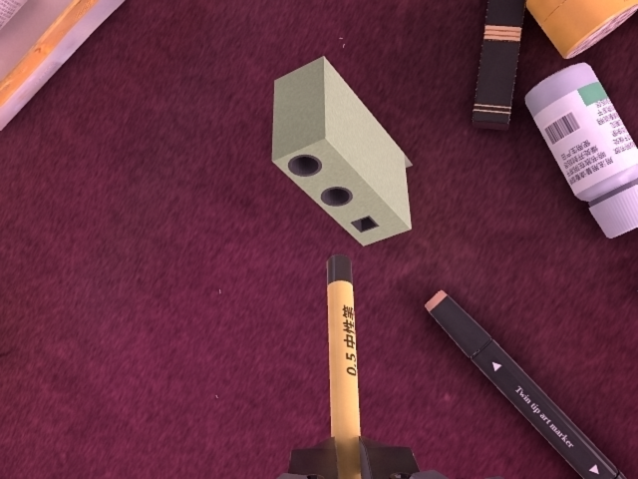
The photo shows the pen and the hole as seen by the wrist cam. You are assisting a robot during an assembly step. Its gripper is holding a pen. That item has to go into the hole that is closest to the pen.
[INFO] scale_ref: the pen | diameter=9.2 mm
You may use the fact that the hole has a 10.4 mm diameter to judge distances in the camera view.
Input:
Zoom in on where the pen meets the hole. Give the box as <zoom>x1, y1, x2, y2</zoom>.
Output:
<zoom>230, 160, 440, 370</zoom>
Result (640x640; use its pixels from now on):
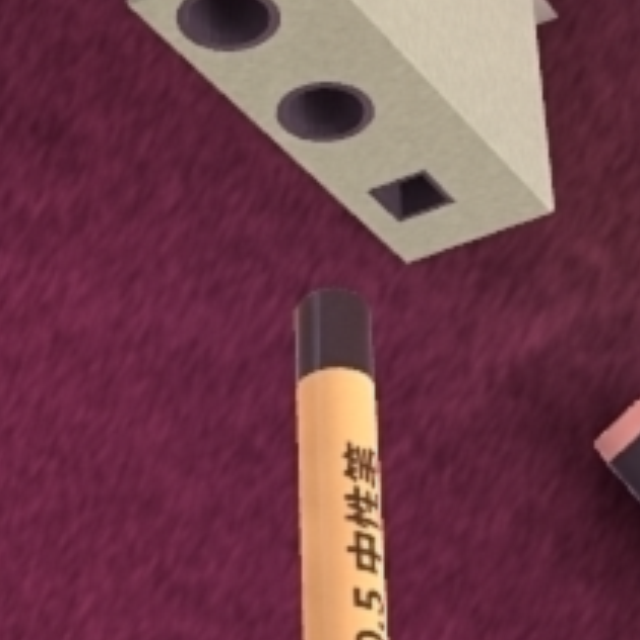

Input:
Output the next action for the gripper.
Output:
Shift the pen 4.1 mm away from the camera. Then push it straight in.
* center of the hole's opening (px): (325, 112)
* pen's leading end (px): (332, 305)
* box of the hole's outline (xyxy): [285, 88, 364, 136]
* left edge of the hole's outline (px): (285, 113)
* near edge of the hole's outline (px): (324, 88)
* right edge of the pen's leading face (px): (370, 303)
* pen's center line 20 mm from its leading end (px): (337, 447)
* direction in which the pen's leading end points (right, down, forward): [-0.02, -0.81, 0.58]
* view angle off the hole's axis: 52.5°
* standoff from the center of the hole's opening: 32.8 mm
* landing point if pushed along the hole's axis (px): (325, 93)
